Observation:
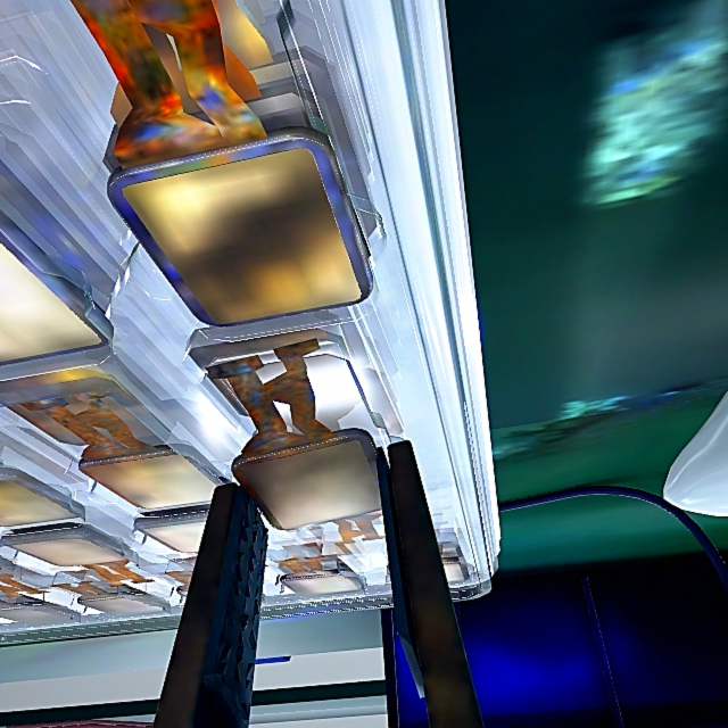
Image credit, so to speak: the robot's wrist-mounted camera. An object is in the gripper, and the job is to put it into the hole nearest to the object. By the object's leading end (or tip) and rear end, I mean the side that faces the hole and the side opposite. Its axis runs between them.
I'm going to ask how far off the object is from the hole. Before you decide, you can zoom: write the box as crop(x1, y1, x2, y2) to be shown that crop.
crop(110, 150, 530, 570)
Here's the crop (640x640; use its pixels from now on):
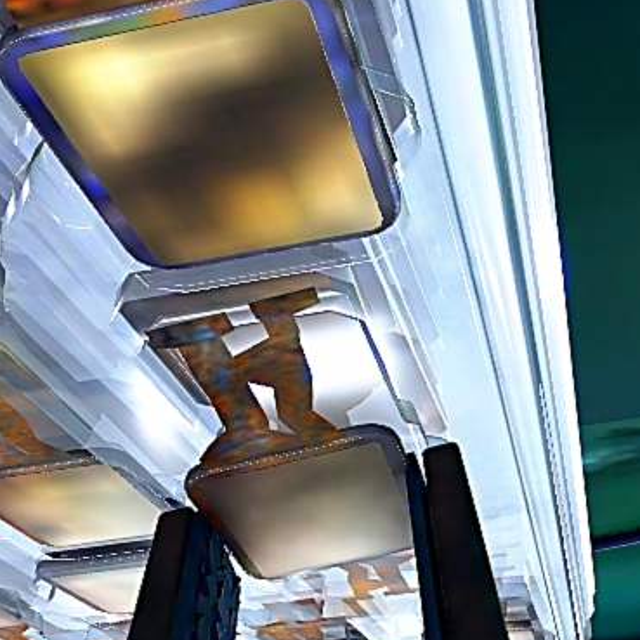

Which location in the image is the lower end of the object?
[315, 502]

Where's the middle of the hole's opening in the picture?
[314, 443]

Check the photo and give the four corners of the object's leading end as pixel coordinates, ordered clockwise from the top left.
[173, 466], [392, 414], [435, 532], [253, 573]

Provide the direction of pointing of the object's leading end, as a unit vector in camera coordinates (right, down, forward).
[-0.13, -0.74, 0.66]

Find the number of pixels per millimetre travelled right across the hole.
6.0

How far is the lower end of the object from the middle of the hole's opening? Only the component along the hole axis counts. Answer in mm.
8.5 mm

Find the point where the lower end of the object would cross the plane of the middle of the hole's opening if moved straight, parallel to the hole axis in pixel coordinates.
[314, 455]

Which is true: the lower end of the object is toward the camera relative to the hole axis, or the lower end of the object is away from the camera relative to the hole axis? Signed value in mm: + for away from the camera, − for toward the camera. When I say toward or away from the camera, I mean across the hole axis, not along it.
4.9

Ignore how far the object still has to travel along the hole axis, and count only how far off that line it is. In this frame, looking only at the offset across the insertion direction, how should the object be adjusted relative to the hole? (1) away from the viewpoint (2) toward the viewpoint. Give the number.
2

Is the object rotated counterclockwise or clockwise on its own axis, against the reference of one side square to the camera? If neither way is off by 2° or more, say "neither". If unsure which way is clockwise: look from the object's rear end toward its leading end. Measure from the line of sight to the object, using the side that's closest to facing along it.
counterclockwise

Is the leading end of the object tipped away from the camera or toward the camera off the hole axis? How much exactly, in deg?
away, 9°

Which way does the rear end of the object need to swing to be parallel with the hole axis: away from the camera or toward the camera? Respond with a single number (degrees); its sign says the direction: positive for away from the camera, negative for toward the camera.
9

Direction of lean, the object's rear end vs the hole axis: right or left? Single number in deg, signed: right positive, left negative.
4

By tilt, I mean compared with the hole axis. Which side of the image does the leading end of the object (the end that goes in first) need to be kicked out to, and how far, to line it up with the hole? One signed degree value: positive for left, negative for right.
-4°
